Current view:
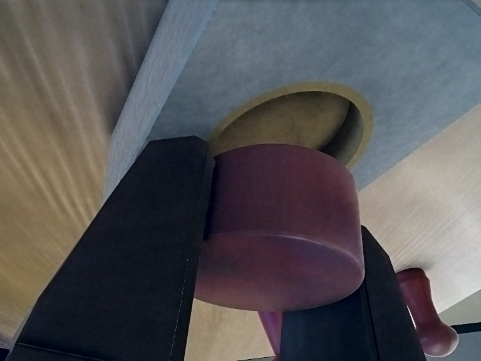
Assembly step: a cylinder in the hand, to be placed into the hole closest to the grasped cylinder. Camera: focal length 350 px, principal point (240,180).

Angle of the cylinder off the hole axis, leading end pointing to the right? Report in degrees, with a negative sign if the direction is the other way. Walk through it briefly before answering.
Leading end at (263,202)
10 mm back along its center line: (259,245)
If it were straight, that would be at (272,244)
The difference has a component of 12.0 px to the left
At about 5.06 px/mm, that's 12.0 / 5.06 = 2.4 mm
Its tail end leans asin(2.4 / 10) = 14° that way, so its leading end points to the right
Final answer: 14
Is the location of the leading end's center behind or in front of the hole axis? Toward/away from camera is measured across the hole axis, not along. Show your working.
Leading end at (263,202), hole at (281,159)
Gap along the axis ≈ 13.1 mm
Pushed straight in, it lands at (254,156)
Its miss has a component of 8.8 px toward the viewer
Scale that way ≈ 2.64 px/mm
Offset = 8.8 / 2.64 = 3.3 mm
Final answer: In front
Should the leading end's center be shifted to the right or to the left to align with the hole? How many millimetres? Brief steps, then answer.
Leading end at (263,202), hole at (281,159)
Gap along the axis ≈ 13.1 mm
Pushed straight in, it lands at (254,156)
Its miss has a component of 25.2 px to the left
Scale that way ≈ 4.2 px/mm
Offset = 25.2 / 4.2 = 6.0 mm
Final answer: 6.0 mm right
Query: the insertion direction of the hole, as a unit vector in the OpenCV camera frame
[-0.12, -0.80, 0.59]
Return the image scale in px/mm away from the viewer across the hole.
2.6
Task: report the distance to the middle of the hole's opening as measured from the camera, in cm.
8.6 cm
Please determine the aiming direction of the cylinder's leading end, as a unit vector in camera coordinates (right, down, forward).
[0.12, -0.80, 0.59]
